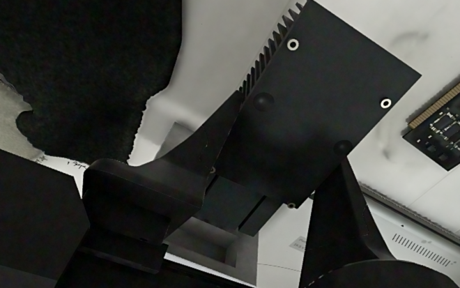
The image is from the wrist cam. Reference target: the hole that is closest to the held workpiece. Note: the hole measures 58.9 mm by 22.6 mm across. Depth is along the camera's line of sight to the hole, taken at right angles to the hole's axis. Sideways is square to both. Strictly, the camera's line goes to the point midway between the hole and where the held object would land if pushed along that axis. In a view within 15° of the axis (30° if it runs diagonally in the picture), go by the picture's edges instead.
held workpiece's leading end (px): (217, 210)
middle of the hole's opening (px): (197, 235)
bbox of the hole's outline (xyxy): [147, 203, 239, 268]
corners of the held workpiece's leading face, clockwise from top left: (181, 184), (253, 213), (253, 237), (173, 207)
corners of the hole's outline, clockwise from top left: (160, 203), (239, 236), (235, 268), (147, 233)
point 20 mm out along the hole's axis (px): (212, 218)
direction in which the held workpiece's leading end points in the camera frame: [-0.51, 0.74, 0.44]
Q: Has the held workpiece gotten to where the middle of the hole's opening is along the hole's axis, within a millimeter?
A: no
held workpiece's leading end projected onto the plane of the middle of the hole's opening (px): (209, 219)
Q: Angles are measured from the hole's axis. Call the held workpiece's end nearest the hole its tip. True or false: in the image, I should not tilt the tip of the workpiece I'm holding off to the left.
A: False
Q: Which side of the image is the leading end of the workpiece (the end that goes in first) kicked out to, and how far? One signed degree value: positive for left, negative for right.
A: -3°
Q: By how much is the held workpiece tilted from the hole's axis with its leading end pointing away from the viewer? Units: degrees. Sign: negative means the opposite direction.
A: -2
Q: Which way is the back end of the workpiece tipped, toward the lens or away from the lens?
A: Away from the lens
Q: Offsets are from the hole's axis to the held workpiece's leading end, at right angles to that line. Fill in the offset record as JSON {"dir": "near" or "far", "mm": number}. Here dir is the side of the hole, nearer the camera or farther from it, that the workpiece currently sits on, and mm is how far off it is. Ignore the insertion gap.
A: {"dir": "far", "mm": 15.9}
